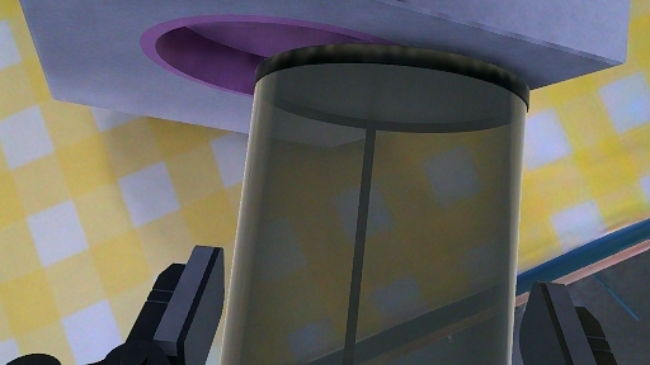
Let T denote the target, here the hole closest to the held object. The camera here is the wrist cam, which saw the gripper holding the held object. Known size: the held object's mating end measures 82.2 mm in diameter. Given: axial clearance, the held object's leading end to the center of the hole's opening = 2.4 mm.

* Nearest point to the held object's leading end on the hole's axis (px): (293, 79)
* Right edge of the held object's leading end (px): (522, 103)
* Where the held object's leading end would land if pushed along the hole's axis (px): (390, 81)
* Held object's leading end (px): (389, 89)

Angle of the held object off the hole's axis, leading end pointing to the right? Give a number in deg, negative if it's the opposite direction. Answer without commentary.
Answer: -1

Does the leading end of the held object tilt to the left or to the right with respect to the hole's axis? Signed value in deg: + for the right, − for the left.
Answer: -1
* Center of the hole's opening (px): (294, 72)
